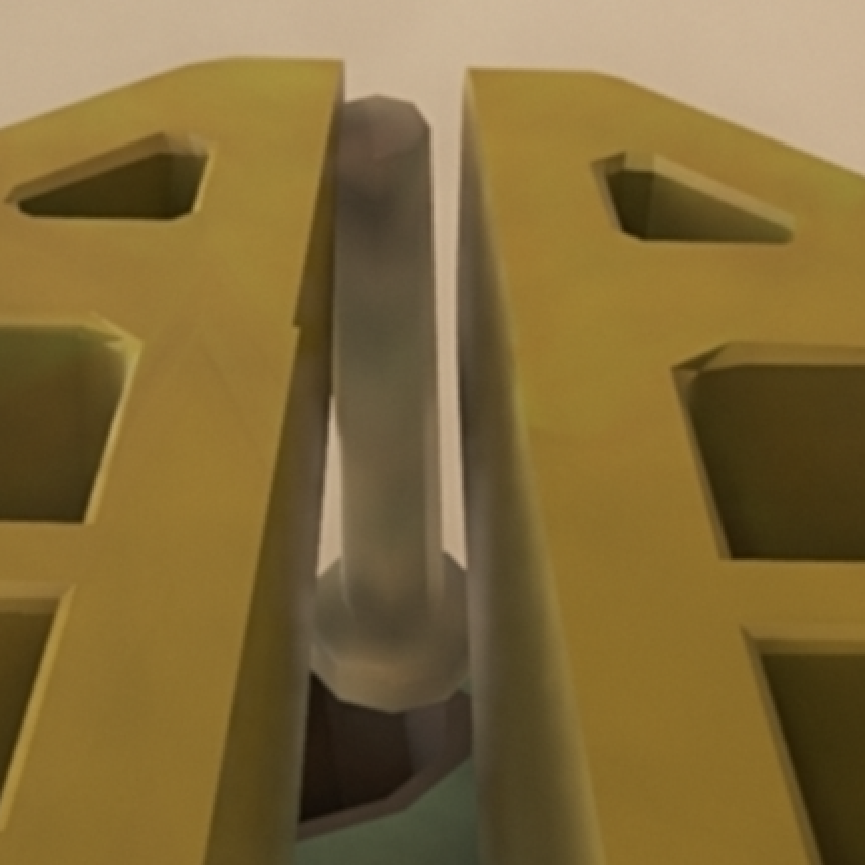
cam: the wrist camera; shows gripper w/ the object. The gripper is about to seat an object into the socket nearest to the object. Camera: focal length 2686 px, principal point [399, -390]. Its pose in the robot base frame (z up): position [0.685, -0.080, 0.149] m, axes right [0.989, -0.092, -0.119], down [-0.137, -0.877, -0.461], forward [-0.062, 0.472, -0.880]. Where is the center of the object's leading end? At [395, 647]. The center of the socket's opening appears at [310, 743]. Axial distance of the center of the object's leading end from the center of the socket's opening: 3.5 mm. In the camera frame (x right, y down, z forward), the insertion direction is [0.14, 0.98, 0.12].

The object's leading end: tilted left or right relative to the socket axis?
Left
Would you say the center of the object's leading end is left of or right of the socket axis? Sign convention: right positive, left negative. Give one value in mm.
4
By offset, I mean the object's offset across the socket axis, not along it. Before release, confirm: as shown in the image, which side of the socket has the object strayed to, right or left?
Right
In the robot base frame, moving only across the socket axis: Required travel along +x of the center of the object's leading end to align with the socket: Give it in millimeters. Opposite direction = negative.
-4
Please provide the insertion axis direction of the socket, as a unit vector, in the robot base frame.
[0.00, -0.82, -0.57]
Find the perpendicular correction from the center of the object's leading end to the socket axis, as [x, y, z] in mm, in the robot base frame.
[-3.8, 0.0, 0.0]
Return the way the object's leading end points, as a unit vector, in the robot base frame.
[-0.12, -0.60, -0.79]
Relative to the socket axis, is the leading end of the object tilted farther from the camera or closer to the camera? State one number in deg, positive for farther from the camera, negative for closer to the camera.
18
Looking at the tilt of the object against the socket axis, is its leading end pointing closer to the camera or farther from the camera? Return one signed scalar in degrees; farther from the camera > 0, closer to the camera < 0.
18
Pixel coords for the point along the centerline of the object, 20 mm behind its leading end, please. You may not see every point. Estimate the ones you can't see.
[379, 219]
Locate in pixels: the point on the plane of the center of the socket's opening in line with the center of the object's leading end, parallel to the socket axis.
[408, 732]
